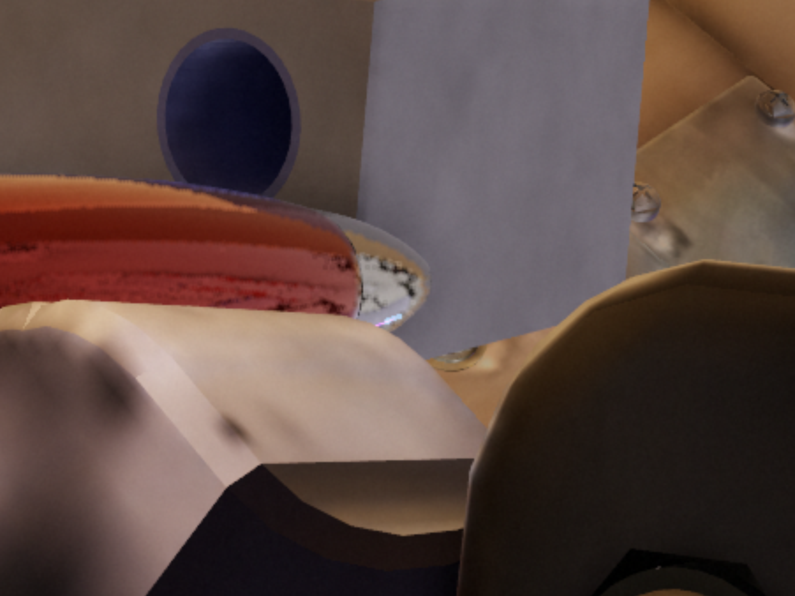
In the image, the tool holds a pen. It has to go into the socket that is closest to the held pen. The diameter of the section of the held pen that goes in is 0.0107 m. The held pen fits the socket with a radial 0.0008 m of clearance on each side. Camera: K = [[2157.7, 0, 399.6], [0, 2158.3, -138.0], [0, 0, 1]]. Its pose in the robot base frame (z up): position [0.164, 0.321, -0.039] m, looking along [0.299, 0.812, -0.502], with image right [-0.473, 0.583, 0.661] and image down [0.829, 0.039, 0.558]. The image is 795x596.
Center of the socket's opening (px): [227, 121]
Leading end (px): [409, 280]
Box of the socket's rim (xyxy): [164, 38, 291, 203]
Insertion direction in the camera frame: [0.58, 0.04, 0.81]
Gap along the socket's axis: 2.0 mm
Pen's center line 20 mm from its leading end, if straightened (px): [219, 319]
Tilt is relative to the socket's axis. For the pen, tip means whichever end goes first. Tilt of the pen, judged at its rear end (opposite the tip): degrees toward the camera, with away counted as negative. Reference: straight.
7°
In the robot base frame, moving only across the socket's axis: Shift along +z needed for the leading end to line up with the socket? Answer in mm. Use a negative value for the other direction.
-20.5
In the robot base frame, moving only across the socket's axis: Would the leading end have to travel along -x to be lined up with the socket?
No
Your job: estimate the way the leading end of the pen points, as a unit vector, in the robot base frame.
[0.14, 0.99, -0.03]
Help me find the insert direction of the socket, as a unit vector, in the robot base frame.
[0.00, 1.00, 0.00]
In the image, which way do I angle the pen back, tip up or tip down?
Tip up
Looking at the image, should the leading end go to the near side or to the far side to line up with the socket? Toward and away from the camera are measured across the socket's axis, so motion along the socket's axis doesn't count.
Far side
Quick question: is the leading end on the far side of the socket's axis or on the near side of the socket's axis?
Near side
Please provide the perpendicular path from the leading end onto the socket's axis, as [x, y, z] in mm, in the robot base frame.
[2.4, 0.0, -20.5]
